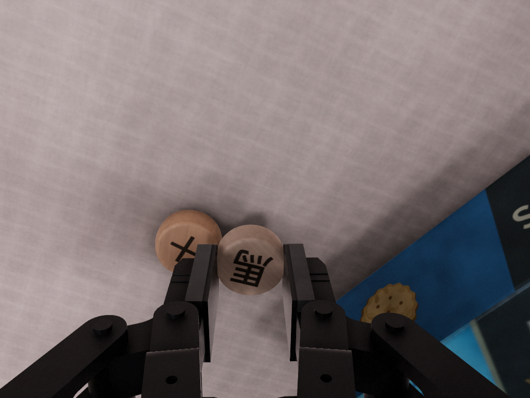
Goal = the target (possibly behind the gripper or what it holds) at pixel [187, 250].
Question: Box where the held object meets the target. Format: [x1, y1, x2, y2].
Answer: [110, 100, 380, 370]
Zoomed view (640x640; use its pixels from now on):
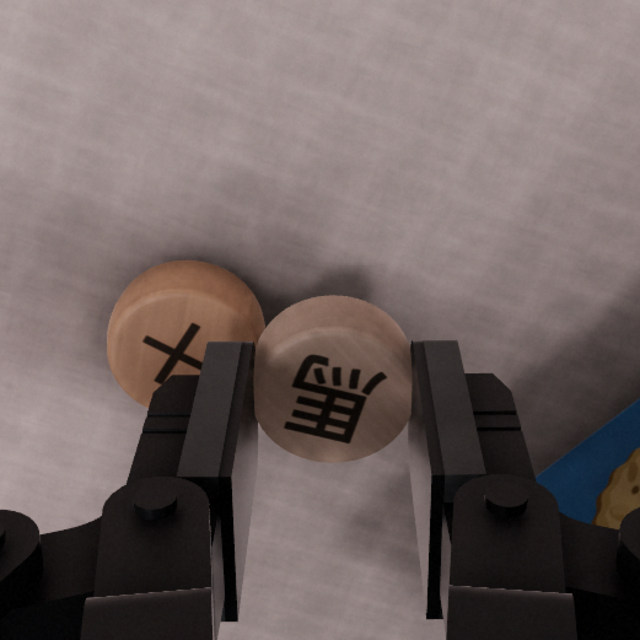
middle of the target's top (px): (183, 357)
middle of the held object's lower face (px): (333, 360)
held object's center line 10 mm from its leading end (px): (333, 397)
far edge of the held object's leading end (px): (325, 424)
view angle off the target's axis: 34°
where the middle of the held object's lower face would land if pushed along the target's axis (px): (333, 349)
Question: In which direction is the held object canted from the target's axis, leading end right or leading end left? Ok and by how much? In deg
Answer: 0°
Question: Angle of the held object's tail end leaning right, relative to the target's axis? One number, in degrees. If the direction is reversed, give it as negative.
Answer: 0
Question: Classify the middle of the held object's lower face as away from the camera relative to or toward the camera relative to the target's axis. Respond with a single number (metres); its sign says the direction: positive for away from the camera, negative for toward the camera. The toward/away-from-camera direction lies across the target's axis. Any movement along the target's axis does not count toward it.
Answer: -0.004
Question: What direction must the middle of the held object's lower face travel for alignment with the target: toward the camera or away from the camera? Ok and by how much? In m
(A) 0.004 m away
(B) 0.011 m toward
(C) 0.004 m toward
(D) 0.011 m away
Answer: A
